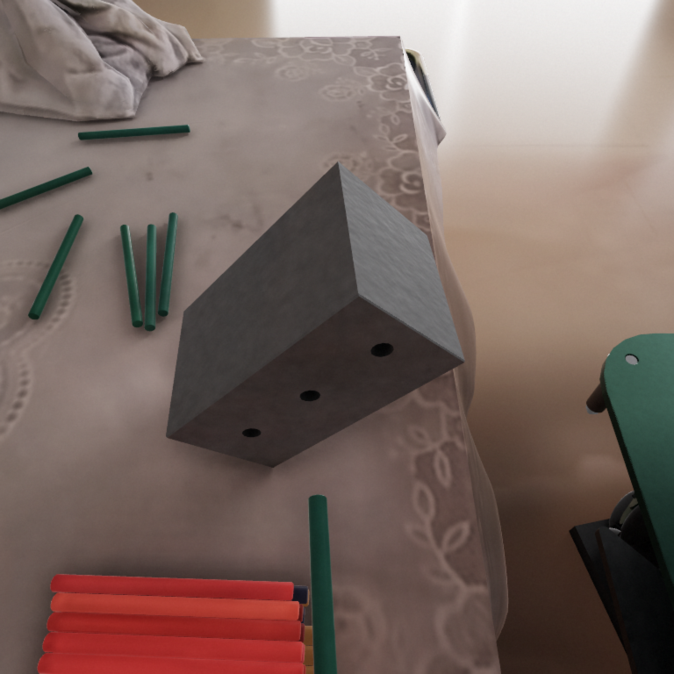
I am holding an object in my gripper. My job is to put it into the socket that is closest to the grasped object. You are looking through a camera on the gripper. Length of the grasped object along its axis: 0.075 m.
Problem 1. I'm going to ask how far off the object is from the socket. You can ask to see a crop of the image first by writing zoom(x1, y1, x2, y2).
zoom(120, 340, 430, 650)
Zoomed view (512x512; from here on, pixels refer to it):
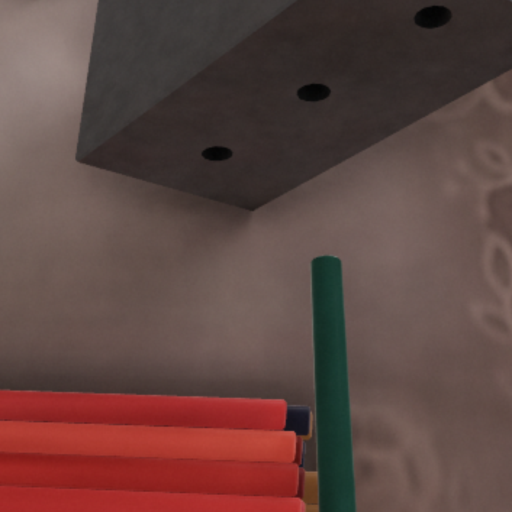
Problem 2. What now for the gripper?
It's lined up and straight, so slide it straight in.
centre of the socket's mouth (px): (313, 92)
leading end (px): (325, 260)
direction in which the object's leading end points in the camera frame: [-0.07, -0.77, 0.64]
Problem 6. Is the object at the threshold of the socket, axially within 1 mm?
no
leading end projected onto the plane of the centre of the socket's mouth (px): (315, 93)
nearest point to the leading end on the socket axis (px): (323, 260)
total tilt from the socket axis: 2°
